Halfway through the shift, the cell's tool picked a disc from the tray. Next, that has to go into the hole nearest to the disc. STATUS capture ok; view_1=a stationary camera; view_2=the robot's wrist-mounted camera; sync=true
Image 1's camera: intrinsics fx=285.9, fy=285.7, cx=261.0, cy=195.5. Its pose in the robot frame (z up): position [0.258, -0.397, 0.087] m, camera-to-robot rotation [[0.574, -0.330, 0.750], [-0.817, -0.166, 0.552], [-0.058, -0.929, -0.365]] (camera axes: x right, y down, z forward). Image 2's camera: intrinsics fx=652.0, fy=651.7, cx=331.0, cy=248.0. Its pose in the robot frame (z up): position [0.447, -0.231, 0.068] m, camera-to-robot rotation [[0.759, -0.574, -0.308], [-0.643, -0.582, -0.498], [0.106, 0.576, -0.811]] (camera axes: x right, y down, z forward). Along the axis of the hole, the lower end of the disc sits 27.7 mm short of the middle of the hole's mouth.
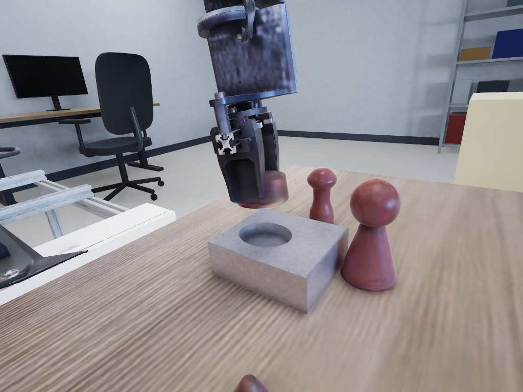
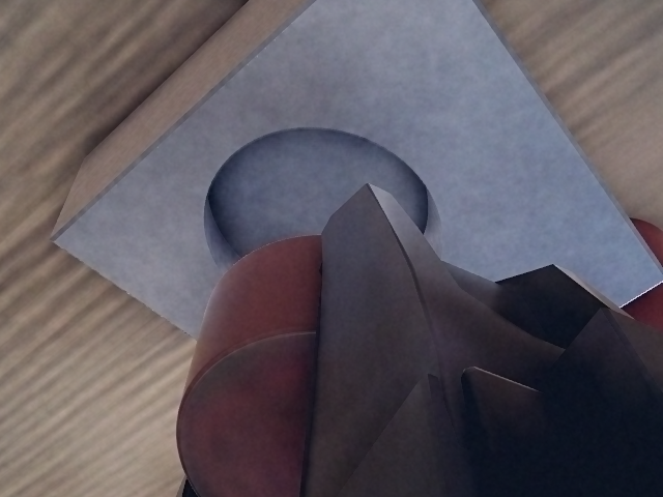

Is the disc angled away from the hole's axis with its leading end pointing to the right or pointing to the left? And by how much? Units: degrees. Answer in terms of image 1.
6 degrees right
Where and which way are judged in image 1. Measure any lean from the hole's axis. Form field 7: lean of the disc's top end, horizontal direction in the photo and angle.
Left, 6°
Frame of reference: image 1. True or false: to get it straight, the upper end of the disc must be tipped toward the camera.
True
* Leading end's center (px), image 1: (262, 200)
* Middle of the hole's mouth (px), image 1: (265, 233)
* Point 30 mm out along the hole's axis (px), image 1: (262, 197)
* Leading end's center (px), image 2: (348, 359)
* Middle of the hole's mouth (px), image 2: (327, 240)
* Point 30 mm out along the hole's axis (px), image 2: (351, 374)
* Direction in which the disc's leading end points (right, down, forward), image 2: [-0.02, -0.51, 0.86]
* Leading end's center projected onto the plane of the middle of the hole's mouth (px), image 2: (327, 239)
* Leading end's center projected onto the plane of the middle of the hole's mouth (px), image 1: (264, 233)
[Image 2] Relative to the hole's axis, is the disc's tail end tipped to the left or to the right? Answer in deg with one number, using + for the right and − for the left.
-4
